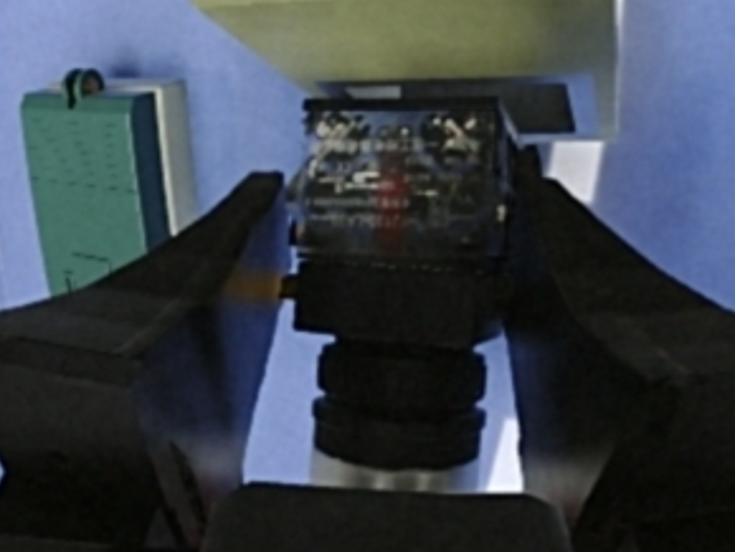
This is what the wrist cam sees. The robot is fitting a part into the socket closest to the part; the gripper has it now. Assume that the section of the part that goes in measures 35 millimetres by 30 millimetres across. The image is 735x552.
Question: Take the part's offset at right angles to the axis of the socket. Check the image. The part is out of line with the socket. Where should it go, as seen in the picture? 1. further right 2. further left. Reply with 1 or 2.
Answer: 1
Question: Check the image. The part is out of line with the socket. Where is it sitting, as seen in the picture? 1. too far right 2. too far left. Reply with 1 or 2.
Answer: 2
